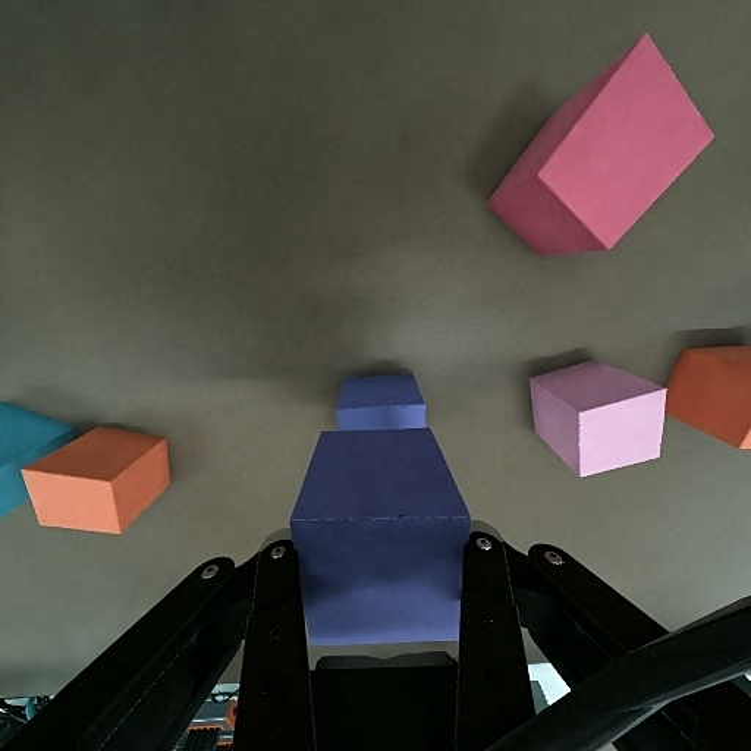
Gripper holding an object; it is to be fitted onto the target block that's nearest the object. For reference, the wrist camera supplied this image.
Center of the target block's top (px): (383, 444)
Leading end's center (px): (377, 474)
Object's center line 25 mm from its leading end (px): (379, 507)
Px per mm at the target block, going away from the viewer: 1.1
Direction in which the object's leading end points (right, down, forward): [-0.02, -0.26, 0.97]
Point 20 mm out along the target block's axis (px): (384, 463)
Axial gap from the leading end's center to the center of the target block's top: 35.8 mm
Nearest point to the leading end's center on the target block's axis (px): (386, 482)
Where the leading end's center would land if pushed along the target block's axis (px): (376, 437)
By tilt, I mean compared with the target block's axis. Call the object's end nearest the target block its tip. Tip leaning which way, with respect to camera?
Away from the camera.
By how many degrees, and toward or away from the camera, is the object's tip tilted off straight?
6.9 degrees, away from the camera.
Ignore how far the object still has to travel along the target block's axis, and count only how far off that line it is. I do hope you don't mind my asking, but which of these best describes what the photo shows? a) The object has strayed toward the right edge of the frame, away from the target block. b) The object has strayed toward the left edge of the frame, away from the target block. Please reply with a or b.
b
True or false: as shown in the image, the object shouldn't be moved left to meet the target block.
True
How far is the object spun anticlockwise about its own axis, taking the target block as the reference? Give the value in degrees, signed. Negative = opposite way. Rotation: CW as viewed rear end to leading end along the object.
-1.1
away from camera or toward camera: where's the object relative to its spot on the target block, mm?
toward camera, 6.2 mm
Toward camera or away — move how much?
6.2 mm away from the camera.
